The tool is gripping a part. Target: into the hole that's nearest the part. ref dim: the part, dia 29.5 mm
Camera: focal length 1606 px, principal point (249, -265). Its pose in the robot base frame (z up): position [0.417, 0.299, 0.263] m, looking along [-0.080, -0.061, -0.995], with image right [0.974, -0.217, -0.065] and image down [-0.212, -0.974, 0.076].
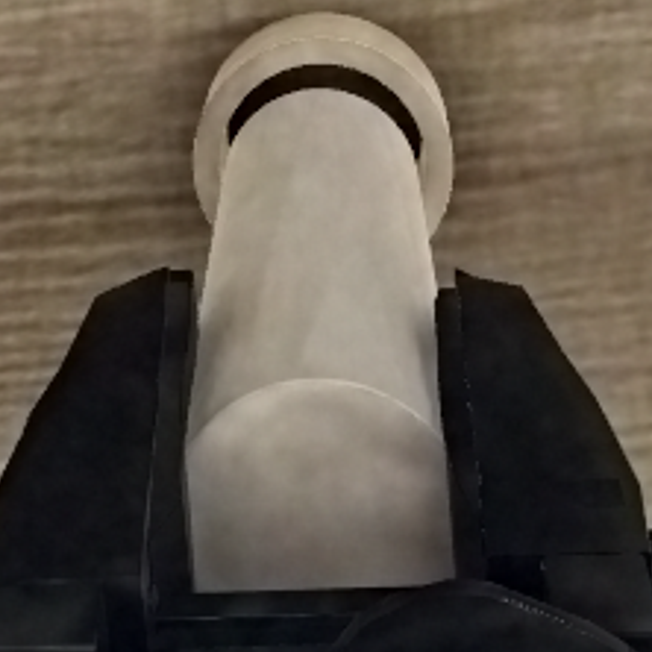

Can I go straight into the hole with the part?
Yes. It's lined up and straight, so guide it straight in.

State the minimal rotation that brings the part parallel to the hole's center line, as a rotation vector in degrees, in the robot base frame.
[-1, -1, 0]

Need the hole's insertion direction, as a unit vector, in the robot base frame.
[0.00, 0.00, -1.00]

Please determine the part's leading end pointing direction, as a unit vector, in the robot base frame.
[-0.02, 0.01, -1.00]

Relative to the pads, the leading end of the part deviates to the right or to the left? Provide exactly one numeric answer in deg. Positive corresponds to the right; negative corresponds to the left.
0

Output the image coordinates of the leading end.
(320, 182)

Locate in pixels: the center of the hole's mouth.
(322, 165)

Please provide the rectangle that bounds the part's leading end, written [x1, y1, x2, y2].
[224, 87, 417, 276]

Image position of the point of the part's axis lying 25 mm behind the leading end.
(320, 247)

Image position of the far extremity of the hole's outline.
(316, 266)

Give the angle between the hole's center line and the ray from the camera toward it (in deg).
19

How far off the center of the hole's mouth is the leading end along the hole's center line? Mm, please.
8 mm

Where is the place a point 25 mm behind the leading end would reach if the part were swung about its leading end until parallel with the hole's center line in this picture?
(317, 246)

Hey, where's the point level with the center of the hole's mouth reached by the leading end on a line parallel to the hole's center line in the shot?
(321, 164)

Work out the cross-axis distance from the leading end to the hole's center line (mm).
0
